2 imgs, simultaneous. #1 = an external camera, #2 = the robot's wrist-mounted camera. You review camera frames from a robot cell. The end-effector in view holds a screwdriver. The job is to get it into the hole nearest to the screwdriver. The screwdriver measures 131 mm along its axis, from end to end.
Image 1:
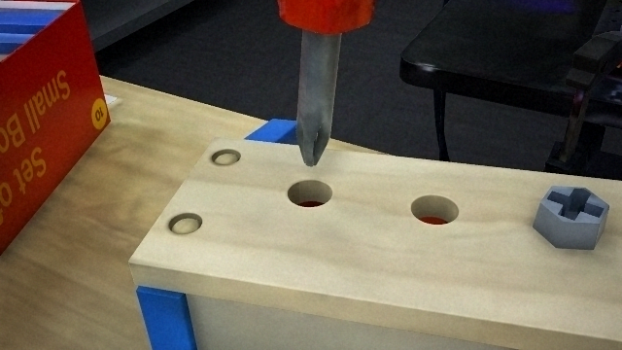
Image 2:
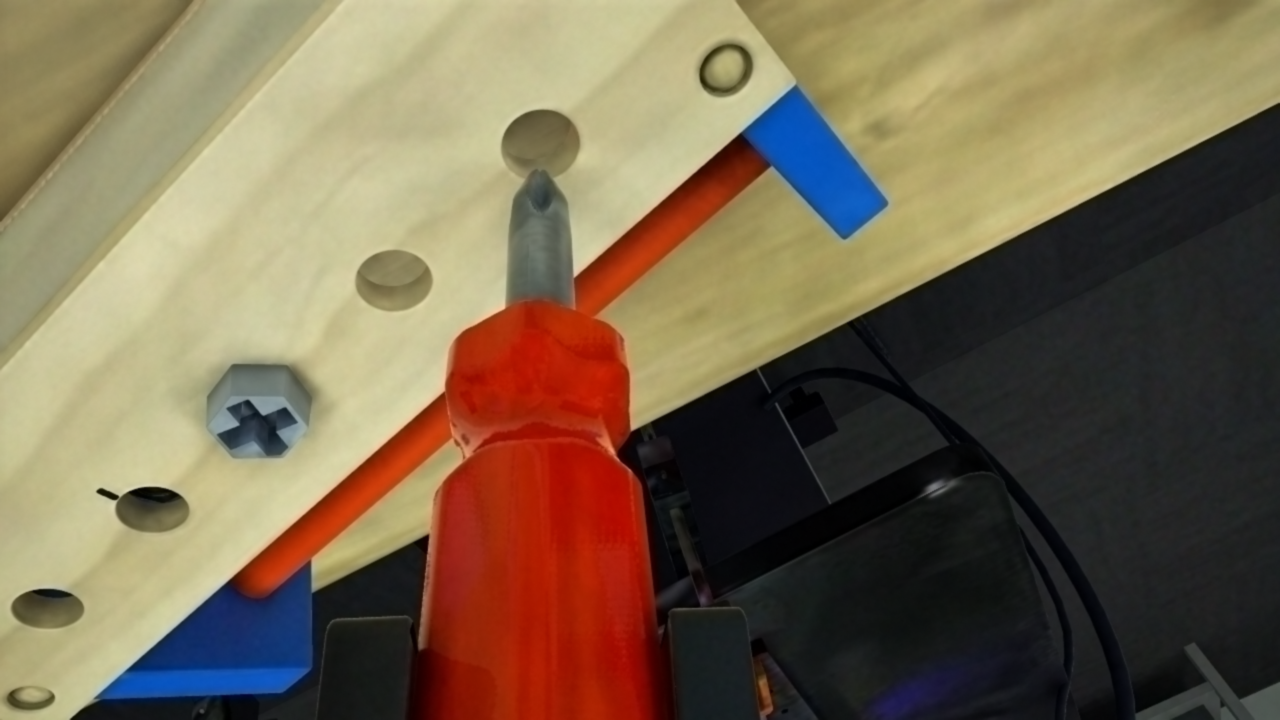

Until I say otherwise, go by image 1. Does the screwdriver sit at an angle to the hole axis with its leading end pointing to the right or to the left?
left

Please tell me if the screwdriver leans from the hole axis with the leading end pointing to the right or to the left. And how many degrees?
5 deg left

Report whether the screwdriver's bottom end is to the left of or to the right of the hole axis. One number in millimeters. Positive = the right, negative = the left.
1

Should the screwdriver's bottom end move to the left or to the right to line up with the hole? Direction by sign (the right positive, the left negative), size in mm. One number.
-1

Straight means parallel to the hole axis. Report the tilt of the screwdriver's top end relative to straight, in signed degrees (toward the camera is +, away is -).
+8°

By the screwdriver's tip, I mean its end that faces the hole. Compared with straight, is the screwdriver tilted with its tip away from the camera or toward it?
It's tilted with its tip away from the camera.

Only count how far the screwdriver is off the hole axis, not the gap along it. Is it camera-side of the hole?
Yes.

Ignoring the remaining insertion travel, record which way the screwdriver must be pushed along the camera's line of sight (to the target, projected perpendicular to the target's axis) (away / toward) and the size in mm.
Away, 3 mm
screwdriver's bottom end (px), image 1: (310, 163)
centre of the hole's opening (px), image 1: (310, 192)
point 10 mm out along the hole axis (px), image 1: (309, 167)
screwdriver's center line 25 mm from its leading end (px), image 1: (316, 98)
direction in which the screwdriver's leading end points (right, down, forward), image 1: [-0.07, 0.73, 0.68]
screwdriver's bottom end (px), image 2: (539, 178)
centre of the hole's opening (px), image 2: (540, 146)
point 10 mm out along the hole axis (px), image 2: (549, 172)
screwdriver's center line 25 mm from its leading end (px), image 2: (539, 257)
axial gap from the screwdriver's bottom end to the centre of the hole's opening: 14 mm
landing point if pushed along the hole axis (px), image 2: (527, 143)
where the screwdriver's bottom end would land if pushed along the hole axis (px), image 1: (311, 197)

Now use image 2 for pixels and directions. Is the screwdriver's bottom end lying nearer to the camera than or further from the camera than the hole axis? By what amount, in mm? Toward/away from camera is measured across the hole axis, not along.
2 mm nearer
